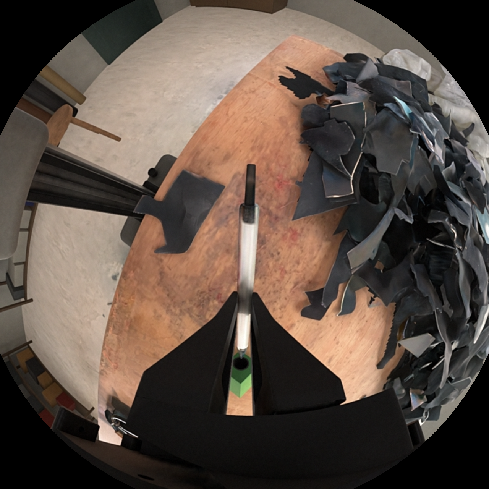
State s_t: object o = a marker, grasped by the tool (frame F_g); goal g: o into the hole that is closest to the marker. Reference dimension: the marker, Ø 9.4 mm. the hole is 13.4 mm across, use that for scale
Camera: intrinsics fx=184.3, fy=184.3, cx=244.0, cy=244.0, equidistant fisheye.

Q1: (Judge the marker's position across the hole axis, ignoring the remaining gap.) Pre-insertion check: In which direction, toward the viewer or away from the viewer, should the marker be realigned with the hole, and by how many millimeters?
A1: Away from the viewer, 3.4 mm
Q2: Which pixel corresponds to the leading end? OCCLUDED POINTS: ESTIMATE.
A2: (241, 358)
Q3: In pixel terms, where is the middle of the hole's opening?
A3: (240, 363)
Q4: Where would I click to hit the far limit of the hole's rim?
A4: (241, 357)
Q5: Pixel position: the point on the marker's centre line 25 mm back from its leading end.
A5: (242, 344)
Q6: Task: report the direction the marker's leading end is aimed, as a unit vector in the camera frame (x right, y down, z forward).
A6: [-0.04, 0.90, 0.44]
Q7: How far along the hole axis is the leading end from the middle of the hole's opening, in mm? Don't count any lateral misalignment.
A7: 16.4 mm
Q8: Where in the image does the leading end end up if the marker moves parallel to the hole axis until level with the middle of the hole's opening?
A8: (240, 366)
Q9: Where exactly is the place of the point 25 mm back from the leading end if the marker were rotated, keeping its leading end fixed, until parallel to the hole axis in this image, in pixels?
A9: (242, 344)
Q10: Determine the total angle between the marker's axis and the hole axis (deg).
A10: 0.6°
